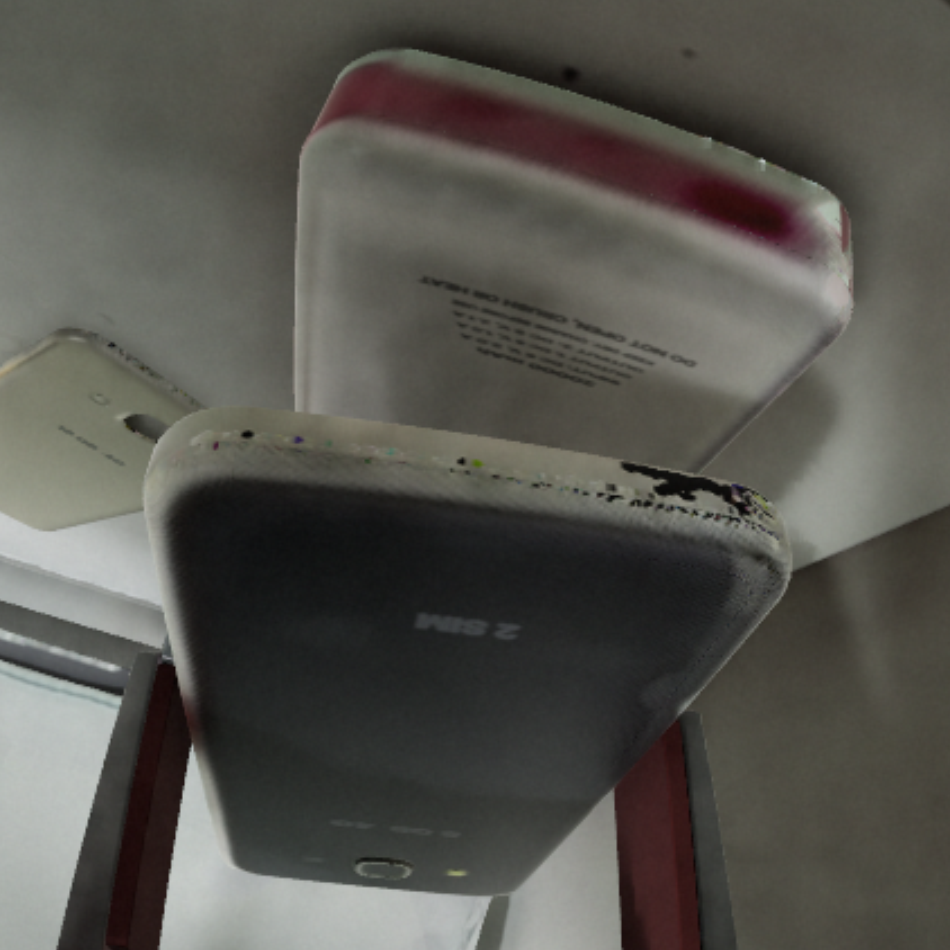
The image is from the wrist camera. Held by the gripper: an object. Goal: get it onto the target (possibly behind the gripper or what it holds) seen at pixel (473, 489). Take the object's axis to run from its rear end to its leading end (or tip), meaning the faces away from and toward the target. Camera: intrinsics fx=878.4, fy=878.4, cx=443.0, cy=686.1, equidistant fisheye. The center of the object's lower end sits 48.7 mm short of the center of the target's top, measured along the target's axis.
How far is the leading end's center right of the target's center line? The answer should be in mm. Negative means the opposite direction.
-1.3
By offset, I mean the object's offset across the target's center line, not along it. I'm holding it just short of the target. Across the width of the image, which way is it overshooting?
To the left.
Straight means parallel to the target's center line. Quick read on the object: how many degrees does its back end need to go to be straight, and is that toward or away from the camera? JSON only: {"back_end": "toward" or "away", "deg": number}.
{"back_end": "away", "deg": 16}
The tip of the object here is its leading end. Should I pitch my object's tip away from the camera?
No.
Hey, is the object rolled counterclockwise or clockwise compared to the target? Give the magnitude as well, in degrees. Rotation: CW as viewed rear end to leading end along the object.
2° counterclockwise
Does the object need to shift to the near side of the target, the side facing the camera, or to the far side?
far
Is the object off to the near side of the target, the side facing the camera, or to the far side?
near
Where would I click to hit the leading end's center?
(407, 733)
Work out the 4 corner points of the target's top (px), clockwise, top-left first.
(315, 165), (840, 335), (539, 634), (301, 571)
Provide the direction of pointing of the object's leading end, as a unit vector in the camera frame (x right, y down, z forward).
[0.04, -0.88, 0.48]
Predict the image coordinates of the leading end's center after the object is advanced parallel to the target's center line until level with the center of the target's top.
(468, 480)
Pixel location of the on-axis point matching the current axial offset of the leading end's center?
(414, 738)
